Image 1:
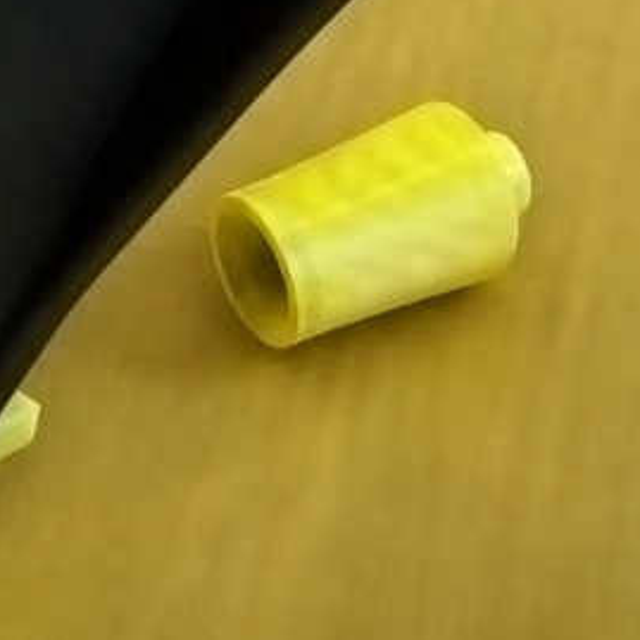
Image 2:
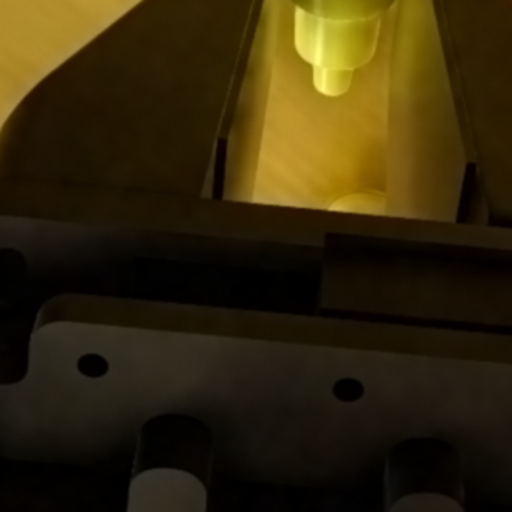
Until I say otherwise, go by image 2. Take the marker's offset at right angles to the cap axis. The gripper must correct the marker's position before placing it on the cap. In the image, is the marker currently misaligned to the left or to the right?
To the left
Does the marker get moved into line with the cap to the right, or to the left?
right
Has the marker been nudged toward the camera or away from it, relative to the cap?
Toward it
